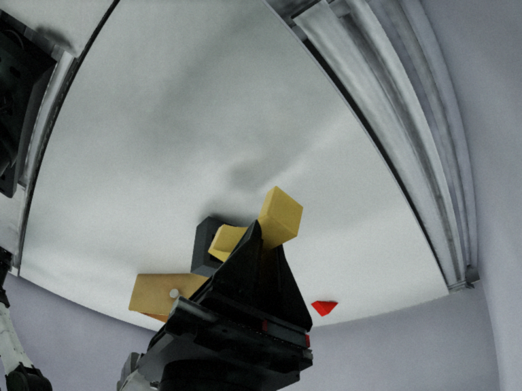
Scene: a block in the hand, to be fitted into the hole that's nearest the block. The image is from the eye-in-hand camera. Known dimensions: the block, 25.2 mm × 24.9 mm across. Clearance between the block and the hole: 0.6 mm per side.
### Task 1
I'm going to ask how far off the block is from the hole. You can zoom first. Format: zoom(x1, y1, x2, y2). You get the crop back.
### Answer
zoom(140, 150, 320, 330)
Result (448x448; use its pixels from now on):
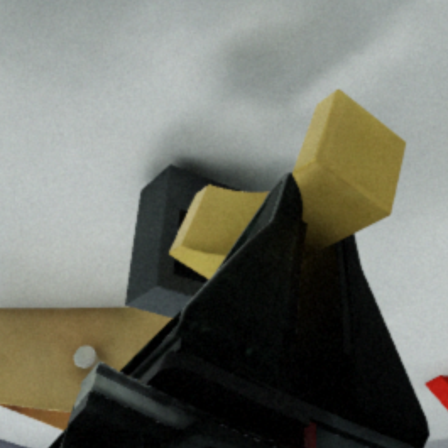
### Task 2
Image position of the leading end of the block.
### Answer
[212, 243]
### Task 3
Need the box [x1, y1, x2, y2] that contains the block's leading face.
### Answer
[167, 193, 253, 294]
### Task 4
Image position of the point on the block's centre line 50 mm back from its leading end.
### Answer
[304, 187]
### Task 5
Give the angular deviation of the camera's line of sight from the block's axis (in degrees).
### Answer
35°
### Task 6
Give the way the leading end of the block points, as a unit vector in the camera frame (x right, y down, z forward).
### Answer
[-0.59, 0.44, 0.67]
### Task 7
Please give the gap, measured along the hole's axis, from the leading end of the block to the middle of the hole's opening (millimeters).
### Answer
26 mm
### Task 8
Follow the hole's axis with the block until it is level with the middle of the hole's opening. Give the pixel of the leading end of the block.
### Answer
[176, 266]
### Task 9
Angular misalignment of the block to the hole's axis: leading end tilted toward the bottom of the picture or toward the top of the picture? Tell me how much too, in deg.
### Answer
up, 1°
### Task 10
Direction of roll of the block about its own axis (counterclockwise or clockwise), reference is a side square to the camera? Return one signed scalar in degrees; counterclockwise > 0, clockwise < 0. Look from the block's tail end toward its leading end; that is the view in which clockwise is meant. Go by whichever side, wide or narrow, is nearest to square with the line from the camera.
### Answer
31
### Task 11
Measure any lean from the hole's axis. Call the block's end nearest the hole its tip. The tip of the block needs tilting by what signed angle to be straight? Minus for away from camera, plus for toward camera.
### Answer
+2°
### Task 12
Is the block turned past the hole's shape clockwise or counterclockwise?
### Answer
clockwise
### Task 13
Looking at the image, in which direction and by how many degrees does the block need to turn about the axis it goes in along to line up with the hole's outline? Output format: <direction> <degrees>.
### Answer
counterclockwise 17
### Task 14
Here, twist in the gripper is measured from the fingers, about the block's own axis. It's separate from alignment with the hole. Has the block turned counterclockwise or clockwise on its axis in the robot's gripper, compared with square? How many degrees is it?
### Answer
clockwise, 2°
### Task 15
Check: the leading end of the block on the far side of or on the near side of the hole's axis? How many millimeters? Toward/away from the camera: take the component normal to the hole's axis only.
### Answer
near side, 16 mm
